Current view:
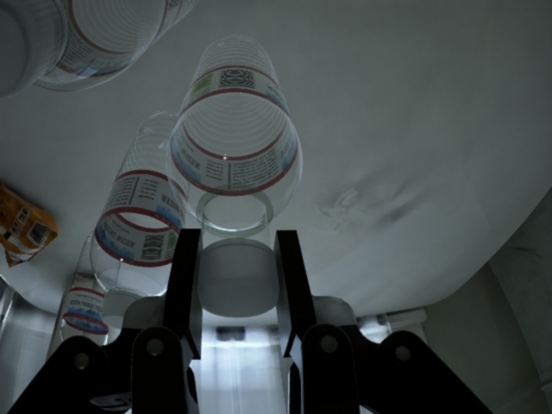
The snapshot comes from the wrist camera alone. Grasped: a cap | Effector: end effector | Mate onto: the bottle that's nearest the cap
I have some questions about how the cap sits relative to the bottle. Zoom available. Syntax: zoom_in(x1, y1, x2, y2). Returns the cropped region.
zoom_in(140, 130, 340, 330)
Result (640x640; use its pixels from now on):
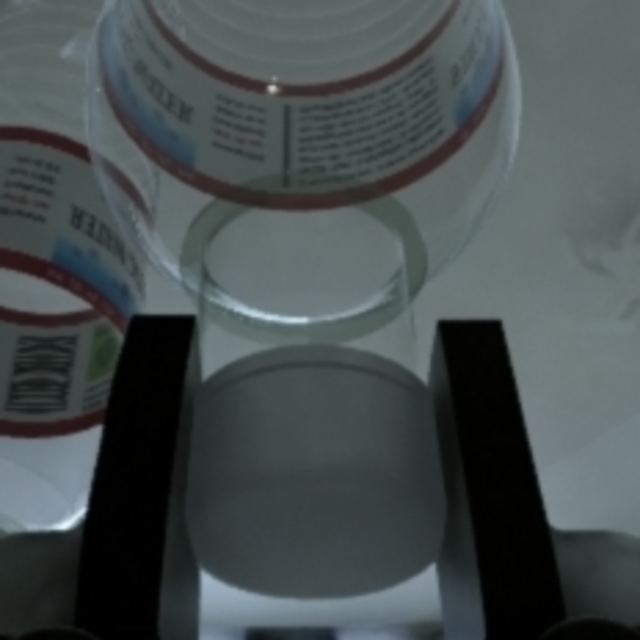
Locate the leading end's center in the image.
(313, 431)
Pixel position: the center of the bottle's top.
(304, 273)
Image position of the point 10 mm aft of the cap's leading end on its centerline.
(315, 507)
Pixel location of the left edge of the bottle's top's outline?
(179, 276)
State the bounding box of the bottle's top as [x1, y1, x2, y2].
[179, 179, 427, 350]
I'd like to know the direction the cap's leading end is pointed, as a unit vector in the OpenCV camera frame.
[-0.11, -0.65, 0.75]
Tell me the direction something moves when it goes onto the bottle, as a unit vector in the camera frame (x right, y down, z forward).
[-0.12, -0.71, 0.69]
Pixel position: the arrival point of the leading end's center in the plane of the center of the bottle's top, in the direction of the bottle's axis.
(307, 301)
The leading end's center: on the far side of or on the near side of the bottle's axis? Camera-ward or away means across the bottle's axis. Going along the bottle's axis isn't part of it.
Far side
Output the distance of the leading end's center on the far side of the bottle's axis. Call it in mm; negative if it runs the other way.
5
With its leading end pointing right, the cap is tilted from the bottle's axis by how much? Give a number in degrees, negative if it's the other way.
1
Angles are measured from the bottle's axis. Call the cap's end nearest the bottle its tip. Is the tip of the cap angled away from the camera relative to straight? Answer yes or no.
yes
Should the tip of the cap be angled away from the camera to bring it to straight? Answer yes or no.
no
